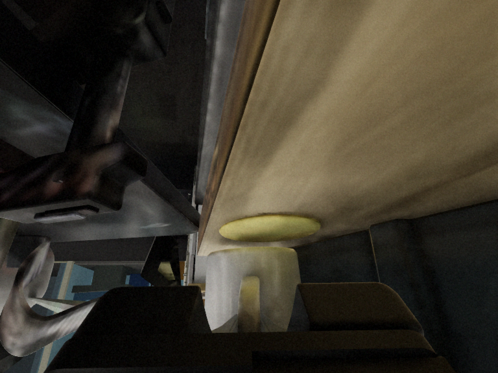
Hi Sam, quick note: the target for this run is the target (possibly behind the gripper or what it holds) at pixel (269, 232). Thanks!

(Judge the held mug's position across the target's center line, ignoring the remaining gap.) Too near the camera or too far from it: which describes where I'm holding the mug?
Too far from it.
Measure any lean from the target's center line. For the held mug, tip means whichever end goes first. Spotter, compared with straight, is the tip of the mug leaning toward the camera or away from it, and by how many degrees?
Toward the camera, 4°
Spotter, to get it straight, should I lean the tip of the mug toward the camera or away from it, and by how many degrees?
Away from the camera, 4°
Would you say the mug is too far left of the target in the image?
Yes
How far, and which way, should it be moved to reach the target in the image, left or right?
14.5 mm right
